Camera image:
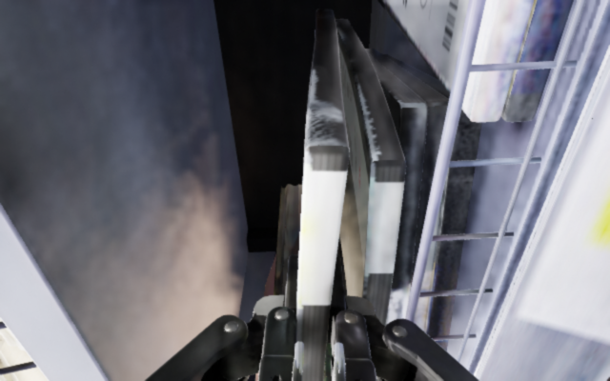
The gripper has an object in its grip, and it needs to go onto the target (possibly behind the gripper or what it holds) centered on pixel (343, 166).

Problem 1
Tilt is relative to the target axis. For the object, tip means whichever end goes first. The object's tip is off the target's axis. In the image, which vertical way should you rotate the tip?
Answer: Up

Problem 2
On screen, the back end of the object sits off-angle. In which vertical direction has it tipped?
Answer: Up

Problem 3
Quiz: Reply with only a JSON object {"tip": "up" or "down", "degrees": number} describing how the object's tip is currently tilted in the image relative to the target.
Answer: {"tip": "down", "degrees": 4.5}

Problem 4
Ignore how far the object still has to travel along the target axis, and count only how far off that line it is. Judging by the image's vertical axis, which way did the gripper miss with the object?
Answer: Down

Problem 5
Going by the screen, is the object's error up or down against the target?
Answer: The error is down on the screen.

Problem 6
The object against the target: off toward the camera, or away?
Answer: toward the camera

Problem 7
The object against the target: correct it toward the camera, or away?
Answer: away
